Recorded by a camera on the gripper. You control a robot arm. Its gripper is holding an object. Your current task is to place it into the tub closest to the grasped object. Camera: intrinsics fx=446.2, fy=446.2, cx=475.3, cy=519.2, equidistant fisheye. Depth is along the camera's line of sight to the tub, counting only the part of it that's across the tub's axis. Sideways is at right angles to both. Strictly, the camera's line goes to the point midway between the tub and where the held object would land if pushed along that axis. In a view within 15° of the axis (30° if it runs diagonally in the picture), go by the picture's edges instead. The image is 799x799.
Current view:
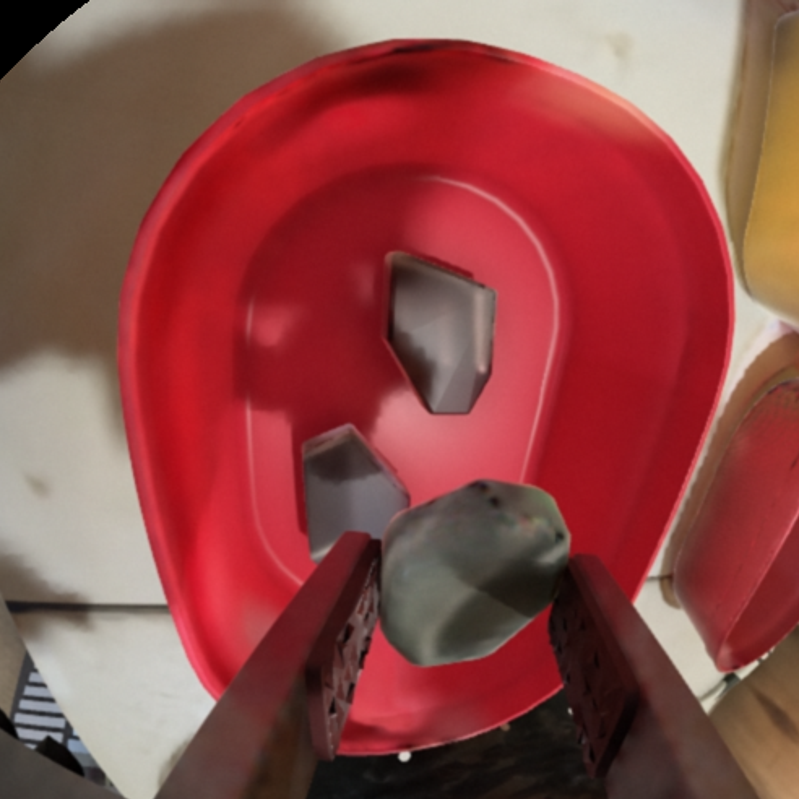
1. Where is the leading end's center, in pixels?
(459, 551)
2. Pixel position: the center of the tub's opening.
(463, 528)
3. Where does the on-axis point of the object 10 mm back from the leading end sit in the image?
(468, 590)
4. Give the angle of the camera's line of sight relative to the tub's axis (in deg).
40.2
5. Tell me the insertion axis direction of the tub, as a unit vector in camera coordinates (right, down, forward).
[-0.35, -0.54, 0.77]
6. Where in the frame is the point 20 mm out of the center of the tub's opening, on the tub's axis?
(498, 587)
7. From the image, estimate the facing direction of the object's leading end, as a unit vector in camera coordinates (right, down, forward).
[-0.19, -0.71, 0.67]
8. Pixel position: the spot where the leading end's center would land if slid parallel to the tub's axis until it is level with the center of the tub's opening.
(449, 533)
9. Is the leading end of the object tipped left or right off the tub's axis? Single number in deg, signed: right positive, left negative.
12.7
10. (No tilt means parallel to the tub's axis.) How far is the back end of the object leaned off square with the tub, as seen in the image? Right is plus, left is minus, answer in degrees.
-12.7°
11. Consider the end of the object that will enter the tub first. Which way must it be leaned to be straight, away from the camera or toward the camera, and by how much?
Away from the camera, 7.3°
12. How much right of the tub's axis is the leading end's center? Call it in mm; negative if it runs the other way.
-3
